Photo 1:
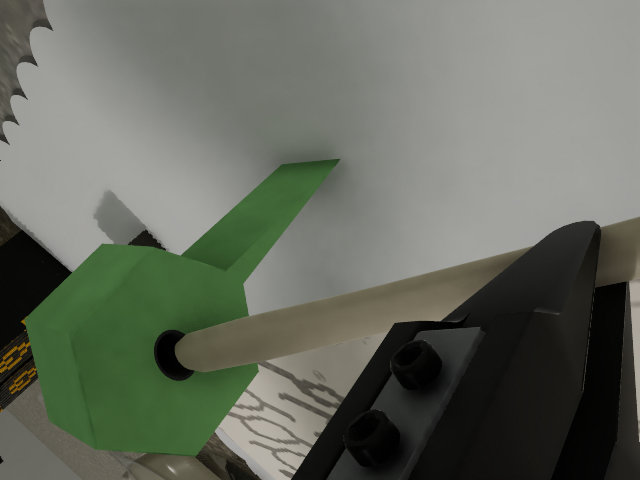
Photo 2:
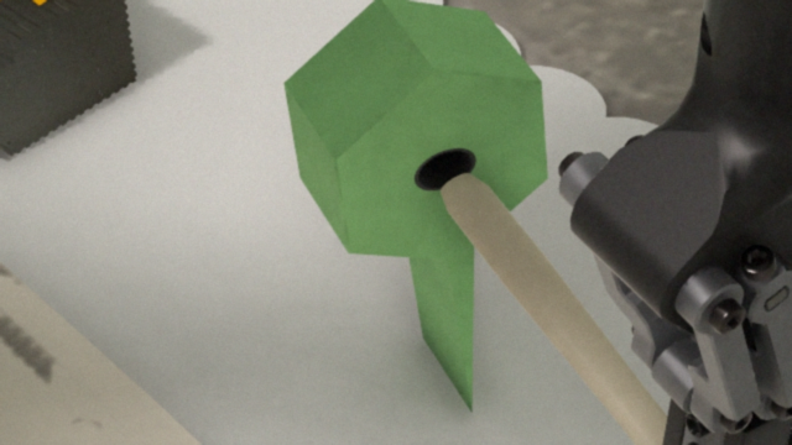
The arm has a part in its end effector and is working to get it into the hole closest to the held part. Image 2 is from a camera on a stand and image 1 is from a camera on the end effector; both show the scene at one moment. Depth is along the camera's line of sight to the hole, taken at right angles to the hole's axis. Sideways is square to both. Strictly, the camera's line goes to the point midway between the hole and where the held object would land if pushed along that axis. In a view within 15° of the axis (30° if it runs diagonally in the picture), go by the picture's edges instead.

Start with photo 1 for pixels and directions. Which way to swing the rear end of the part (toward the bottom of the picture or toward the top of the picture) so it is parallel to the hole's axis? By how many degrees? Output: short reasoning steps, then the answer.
Leading end at (184, 355)
50 mm back along its center line: (324, 322)
If it were straight, that would be at (315, 394)
The difference has a component of 72.2 px toward the top of the picture
At about 4.87 px/mm, that's 72.2 / 4.87 = 14.8 mm
Its rear end leans asin(14.8 / 50) = 17° that way, so its leading end points toward the bottom of the picture
=> down, 17°
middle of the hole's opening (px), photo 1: (176, 355)
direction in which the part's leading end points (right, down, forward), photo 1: [-0.73, 0.26, 0.63]
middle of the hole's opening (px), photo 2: (445, 169)
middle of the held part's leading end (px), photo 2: (453, 180)
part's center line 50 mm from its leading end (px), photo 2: (580, 341)
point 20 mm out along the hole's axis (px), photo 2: (483, 221)
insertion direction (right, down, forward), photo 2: [-0.40, -0.60, 0.69]
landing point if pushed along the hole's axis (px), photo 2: (446, 170)
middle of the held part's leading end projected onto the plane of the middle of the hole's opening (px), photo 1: (176, 353)

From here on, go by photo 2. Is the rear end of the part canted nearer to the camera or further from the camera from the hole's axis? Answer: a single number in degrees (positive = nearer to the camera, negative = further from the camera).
-17

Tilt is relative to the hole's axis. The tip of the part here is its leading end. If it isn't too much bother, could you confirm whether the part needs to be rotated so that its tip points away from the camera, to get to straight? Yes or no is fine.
Yes
